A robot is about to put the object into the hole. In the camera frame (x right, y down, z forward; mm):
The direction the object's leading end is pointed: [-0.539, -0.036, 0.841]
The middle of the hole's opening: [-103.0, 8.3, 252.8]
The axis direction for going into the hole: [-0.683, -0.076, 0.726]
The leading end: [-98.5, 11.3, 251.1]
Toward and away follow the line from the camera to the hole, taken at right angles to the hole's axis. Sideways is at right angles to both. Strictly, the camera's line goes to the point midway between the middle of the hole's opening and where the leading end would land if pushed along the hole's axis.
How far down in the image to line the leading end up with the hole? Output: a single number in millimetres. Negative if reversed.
-2.0
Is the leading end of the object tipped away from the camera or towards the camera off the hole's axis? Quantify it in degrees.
away, 11°
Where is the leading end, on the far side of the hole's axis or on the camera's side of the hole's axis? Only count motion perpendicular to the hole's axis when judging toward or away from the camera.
far side
